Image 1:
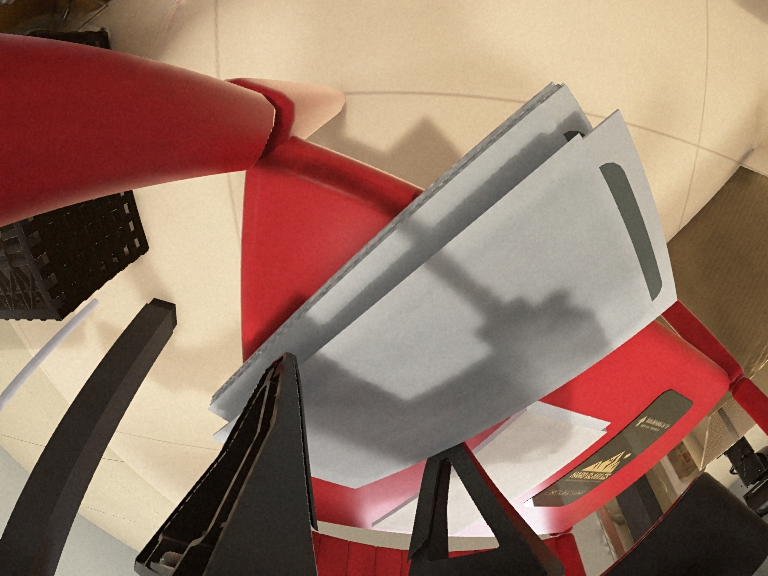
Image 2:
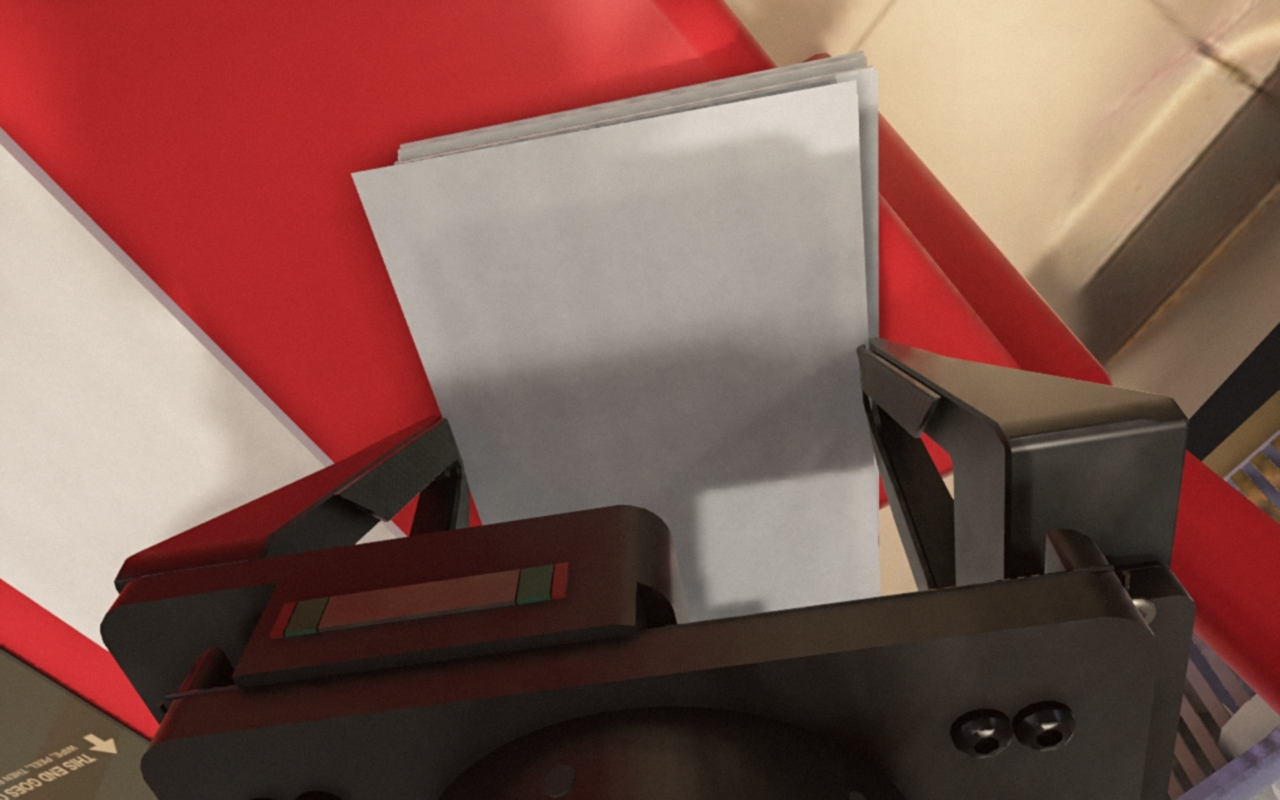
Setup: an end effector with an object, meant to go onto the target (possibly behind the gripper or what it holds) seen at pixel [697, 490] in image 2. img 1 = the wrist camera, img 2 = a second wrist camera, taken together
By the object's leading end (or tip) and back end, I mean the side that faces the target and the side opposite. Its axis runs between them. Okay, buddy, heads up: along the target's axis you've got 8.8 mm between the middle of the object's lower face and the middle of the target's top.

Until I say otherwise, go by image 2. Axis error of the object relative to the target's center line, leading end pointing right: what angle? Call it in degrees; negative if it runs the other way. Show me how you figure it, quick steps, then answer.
Leading end at (678, 527)
10 mm back along its center line: (680, 560)
If it were straight, that would be at (686, 561)
The difference has a component of 4.8 px left
At about 4.77 px/mm, that's 4.8 / 4.77 = 1.0 mm
Its back end leans asin(1.0 / 10) = 6° that way, so its leading end points right
Final answer: 6
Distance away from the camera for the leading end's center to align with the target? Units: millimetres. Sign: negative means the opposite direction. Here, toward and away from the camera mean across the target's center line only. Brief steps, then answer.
Image 2: leading end at (678, 527), target at (697, 490)
Image 1: leading end at (439, 387), target at (421, 363)
Let g be the gap along the axis, d the offset away from image 2's camera, and s the offset to the right in image 2
s ≈ -6.1 mm
In image 2 it looks 6.8 mm out along the axis: 0.69 g + 0.73 d + 0.02 s = 6.8
In image 1 it looks 9.2 mm out along the axis: 0.7 g - 0.42 d - 0.58 s = 9.2
Solving: g = 8.8 mm, d = 1.2 mm
Final answer: -1.2
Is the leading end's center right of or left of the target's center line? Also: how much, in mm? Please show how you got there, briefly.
Leading end at (678, 527), target at (697, 490)
Gap along the axis ≈ 8.8 mm
Pushed straight on, it lands at (672, 500)
Its miss has a component of 26.9 px left
Scale that way ≈ 4.43 px/mm
Offset = 26.9 / 4.43 = 6.1 mm
Final answer: 6.1 mm left
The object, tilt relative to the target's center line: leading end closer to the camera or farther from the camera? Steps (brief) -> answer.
If it were straight, the object would be seen about 45° from end-on
It's seen about 43° from end-on
Its back end leans 45 - 43 = 2° closer to the camera, so its leading end points farther from the camera
Final answer: Farther
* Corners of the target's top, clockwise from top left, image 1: (205, 410), (559, 88), (655, 284), (348, 482)
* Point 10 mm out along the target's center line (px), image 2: (705, 521)
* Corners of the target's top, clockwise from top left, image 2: (390, 168), (881, 68), (881, 683), (587, 743)
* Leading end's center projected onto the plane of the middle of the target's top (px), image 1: (435, 369)
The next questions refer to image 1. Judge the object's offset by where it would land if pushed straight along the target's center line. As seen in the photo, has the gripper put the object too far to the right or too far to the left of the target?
It has put it too far to the right.
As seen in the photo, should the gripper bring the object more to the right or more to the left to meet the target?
It should bring it more to the left.
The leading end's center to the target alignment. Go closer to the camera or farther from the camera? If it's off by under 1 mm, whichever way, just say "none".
Closer
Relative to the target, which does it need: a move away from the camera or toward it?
toward
